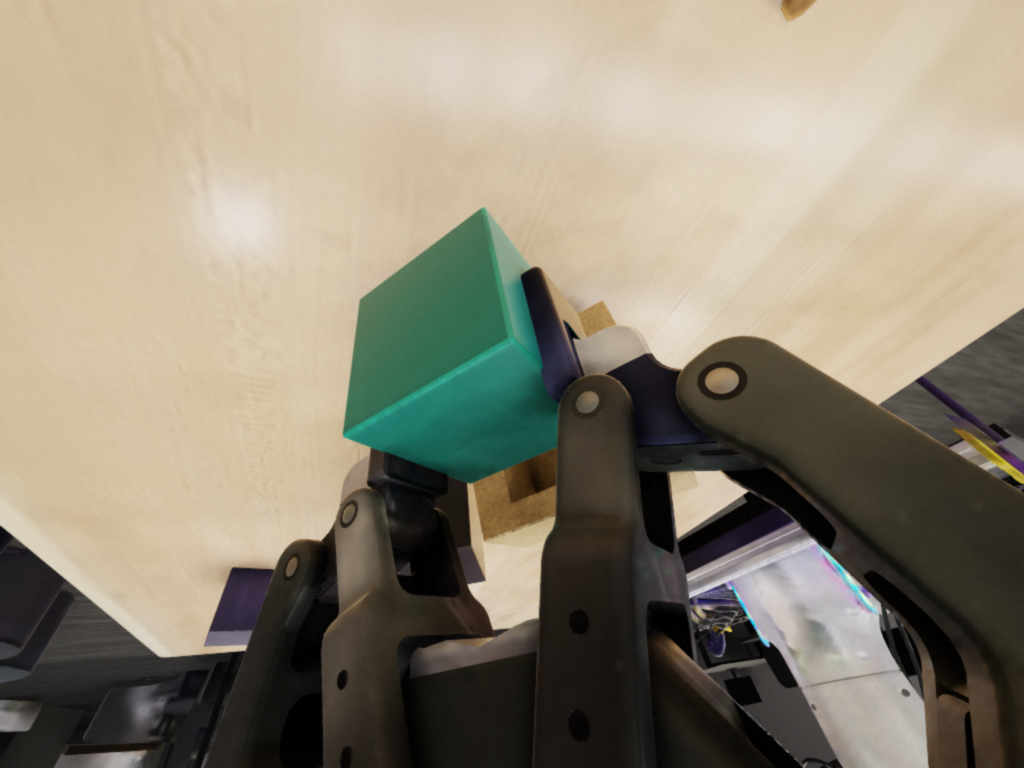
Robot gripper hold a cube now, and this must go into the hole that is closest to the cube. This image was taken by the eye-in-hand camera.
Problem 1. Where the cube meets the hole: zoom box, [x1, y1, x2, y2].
[350, 220, 760, 630]
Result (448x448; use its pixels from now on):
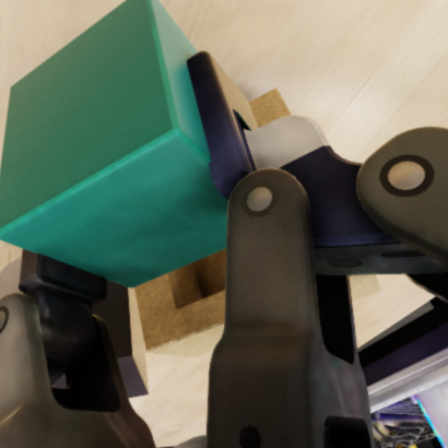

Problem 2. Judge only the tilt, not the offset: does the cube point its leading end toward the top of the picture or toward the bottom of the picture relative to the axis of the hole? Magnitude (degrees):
3° down

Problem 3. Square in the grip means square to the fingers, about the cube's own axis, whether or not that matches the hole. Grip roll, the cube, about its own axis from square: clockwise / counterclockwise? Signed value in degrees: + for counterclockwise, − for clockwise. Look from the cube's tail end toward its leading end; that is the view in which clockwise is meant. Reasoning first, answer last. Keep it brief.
Across its leading end, its midline runs from [124, 219] to [254, 155]
Square in the fingers, that would run from [124, 220] to [254, 154]
So it's rolled about 1° clockwise
Answer: -1

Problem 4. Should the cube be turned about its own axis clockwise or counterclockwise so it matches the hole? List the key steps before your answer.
Across its leading end, its midline runs from [124, 219] to [254, 155]
Matched to the hole, that would run from [124, 222] to [253, 152]
So it's rolled about 3° clockwise
Answer: Counterclockwise

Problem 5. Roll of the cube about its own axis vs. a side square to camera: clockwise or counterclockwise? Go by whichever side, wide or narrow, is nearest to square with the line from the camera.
Clockwise

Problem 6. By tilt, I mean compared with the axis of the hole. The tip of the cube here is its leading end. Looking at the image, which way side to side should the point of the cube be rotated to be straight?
Left
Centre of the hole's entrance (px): [217, 220]
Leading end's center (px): [185, 189]
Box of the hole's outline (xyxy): [148, 137, 309, 309]
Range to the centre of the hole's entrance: 14.2 cm
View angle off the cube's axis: 41°
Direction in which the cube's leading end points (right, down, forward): [0.53, 0.43, 0.73]
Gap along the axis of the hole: 29.4 mm
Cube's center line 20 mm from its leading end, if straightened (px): [149, 159]
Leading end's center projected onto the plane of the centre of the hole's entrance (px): [222, 221]
